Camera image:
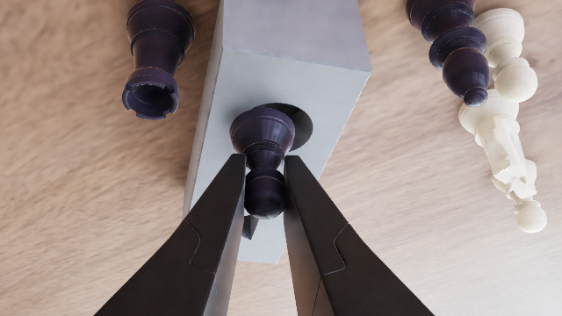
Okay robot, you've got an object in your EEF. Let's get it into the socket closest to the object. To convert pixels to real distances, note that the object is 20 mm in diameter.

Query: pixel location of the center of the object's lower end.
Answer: [262, 131]
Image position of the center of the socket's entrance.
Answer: [274, 129]
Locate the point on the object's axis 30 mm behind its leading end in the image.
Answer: [265, 210]
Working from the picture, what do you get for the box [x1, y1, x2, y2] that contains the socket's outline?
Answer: [236, 102, 313, 154]
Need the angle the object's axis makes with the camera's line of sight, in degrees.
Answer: 44°
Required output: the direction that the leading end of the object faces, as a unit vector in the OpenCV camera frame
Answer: [-0.05, -0.73, 0.68]
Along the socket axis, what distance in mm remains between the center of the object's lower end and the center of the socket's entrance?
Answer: 3.7 mm
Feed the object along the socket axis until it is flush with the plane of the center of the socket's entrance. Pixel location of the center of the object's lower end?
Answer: [262, 123]
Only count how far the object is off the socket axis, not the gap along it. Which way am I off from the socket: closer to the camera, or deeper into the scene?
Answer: Closer to the camera.
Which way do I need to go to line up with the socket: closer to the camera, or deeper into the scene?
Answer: Deeper into the scene.
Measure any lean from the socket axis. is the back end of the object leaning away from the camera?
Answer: no
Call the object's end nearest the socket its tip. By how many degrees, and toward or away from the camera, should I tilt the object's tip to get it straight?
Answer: 4 degrees, toward the camera.
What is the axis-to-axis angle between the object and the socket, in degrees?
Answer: 4°
